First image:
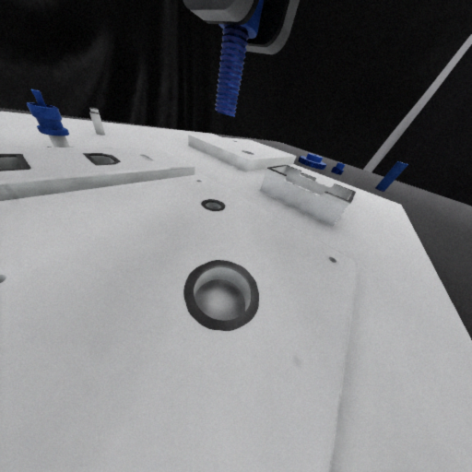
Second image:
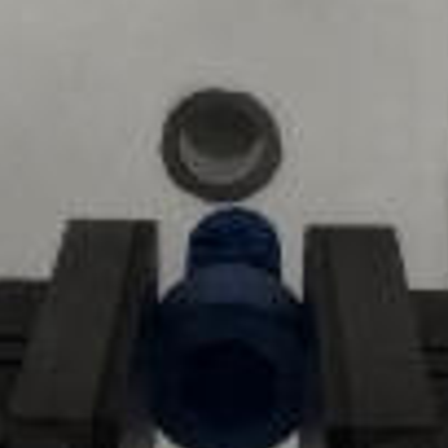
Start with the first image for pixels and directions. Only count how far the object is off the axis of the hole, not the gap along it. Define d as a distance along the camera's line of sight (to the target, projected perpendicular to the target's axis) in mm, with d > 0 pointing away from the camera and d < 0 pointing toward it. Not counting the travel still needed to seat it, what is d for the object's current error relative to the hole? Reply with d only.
2.8
